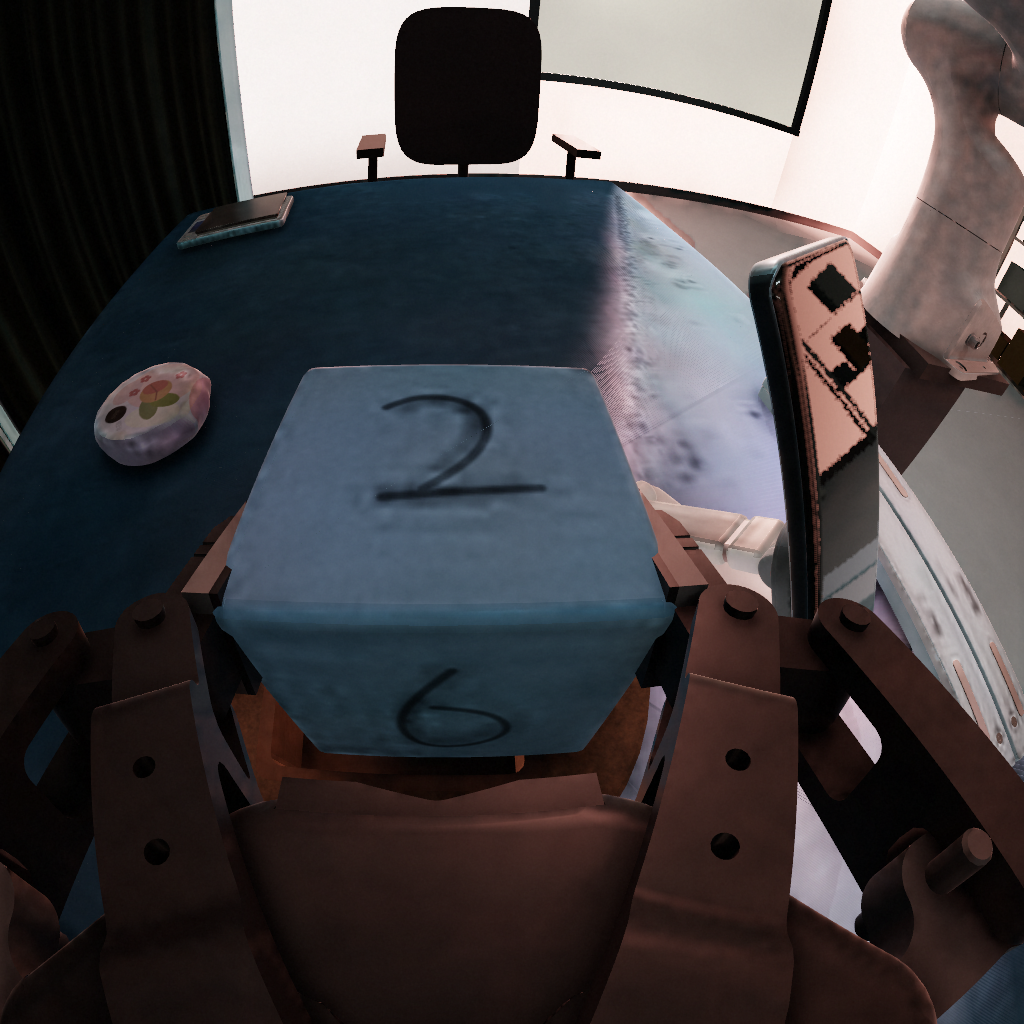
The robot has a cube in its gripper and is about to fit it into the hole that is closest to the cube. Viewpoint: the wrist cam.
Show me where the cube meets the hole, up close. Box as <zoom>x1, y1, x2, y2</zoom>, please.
<zoom>100, 360, 660, 920</zoom>
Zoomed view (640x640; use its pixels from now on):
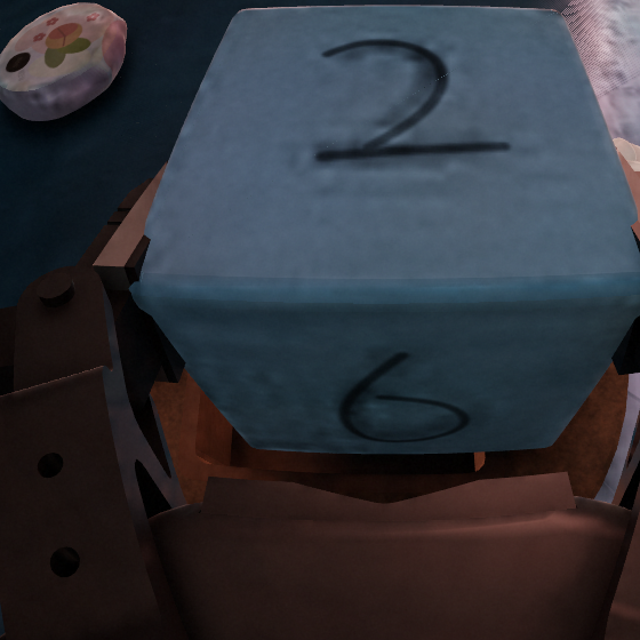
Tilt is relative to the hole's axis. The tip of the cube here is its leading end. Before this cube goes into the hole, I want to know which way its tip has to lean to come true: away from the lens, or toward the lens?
Away from the lens
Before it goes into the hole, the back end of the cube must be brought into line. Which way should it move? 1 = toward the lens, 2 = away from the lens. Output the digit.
1
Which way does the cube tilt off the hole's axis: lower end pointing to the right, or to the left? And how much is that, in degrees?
2° left
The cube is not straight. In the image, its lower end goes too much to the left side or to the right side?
left
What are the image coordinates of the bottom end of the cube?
[397, 317]
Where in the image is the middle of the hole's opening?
[338, 334]
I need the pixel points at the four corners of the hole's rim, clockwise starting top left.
[229, 216], [467, 216], [486, 472], [192, 463]
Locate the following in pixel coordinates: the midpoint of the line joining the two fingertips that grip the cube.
[394, 193]
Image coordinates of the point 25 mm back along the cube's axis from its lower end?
[394, 260]
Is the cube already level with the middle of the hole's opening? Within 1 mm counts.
No
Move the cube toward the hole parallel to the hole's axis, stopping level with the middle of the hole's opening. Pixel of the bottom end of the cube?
[399, 329]
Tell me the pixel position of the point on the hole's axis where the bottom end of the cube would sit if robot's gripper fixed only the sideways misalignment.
[333, 322]
